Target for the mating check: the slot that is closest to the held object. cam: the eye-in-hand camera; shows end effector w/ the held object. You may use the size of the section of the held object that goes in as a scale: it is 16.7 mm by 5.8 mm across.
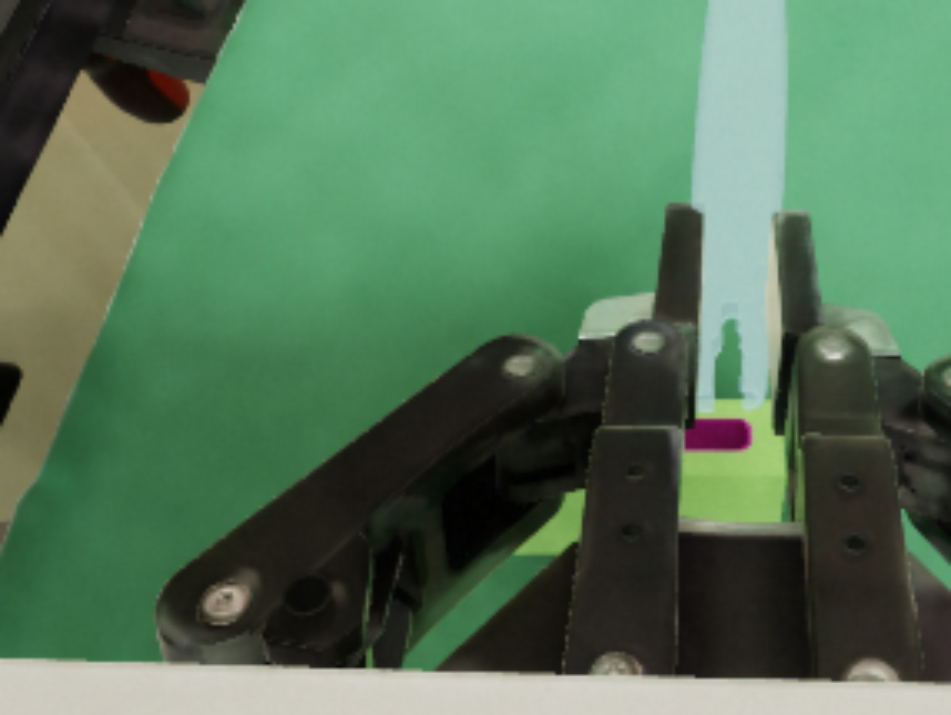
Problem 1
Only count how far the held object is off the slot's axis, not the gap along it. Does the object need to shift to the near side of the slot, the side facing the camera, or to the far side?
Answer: near

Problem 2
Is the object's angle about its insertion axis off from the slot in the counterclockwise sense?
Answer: Yes.

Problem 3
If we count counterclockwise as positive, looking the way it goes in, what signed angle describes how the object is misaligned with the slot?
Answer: 5.1°

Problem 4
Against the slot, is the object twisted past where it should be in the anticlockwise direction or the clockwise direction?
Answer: anticlockwise

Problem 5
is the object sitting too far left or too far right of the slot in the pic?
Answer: too far right

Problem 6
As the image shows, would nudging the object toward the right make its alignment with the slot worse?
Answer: Yes

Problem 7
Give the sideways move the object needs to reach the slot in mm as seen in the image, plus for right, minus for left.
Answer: -4 mm

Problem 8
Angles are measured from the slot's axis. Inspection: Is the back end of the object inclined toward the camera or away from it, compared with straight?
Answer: The back end is inclined 8.9° away from the camera.

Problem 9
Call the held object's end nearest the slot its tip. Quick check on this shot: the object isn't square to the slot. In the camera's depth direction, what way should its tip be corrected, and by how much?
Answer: Away from the camera, 8.9°

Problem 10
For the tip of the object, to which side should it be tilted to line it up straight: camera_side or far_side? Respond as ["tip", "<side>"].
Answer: ["tip", "far_side"]

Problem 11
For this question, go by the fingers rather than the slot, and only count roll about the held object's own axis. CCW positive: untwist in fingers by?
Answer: -6.7°
